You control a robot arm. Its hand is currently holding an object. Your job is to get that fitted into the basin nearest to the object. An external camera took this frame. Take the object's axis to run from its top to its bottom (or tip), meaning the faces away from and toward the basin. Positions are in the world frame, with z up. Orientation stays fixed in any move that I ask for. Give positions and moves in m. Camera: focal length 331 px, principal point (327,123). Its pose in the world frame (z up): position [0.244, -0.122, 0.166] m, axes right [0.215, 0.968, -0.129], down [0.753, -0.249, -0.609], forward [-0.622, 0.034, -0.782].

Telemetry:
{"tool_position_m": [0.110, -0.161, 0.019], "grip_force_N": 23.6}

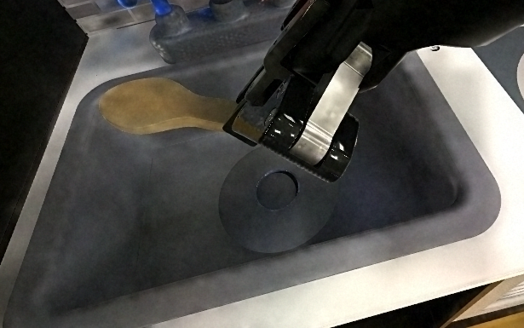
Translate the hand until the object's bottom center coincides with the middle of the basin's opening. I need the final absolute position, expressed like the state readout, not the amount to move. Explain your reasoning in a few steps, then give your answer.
Now at [0.110, -0.161, 0.019]
Move by [0.002, 0.010, -0.015]
x: 0.110 + 0.002 = 0.112
y: -0.161 + 0.010 = -0.151
z: 0.019 - 0.015 = 0.004
=> [0.112, -0.151, 0.004]
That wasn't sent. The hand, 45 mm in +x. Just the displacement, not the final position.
[0.045, 0.000, 0.000]
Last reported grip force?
23.6 N
